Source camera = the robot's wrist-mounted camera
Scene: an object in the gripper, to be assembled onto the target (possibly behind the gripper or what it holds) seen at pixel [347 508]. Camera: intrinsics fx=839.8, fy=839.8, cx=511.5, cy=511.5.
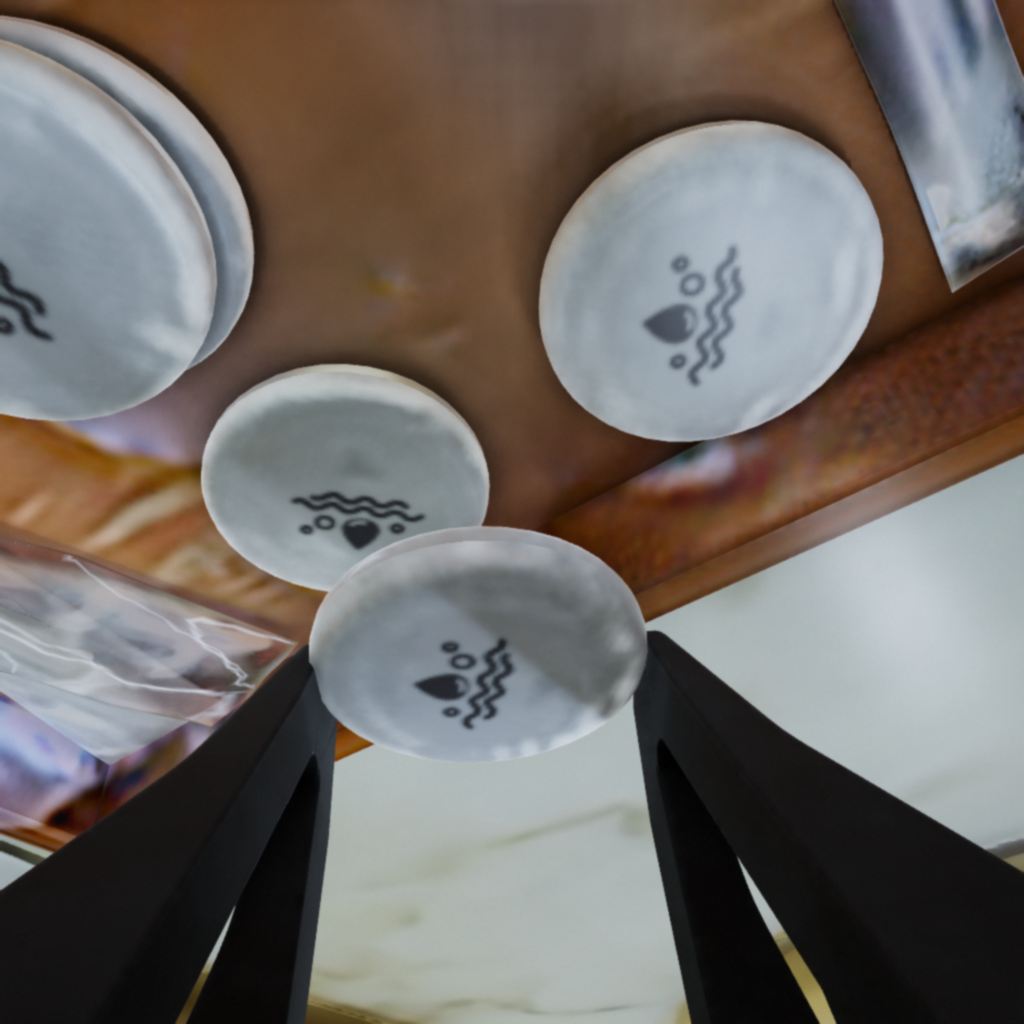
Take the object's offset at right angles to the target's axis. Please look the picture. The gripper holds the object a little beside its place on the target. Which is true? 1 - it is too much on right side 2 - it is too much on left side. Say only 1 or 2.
1
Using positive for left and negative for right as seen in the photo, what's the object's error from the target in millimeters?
-19.2 mm
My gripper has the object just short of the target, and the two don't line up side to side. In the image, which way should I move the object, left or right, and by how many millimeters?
Left, 19.2 mm
